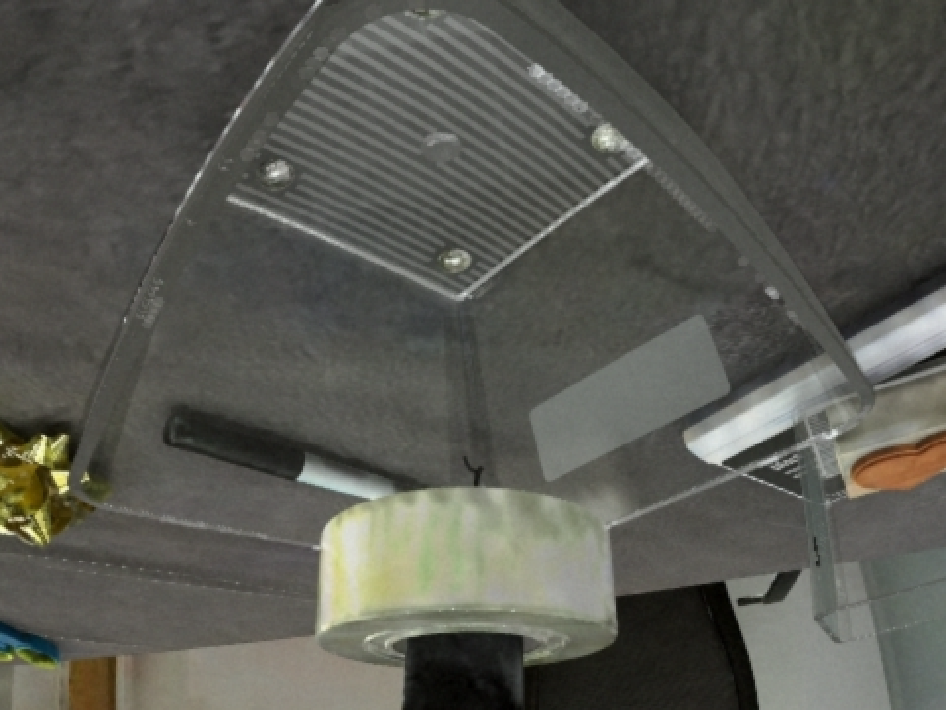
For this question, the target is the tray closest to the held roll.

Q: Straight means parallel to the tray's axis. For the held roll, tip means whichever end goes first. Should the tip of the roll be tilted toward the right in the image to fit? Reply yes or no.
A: no
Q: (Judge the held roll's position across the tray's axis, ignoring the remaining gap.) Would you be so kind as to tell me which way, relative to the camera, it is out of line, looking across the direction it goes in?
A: Away from the camera
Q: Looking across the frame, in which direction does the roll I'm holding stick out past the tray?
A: To the left.
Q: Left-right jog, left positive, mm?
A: -1.8 mm
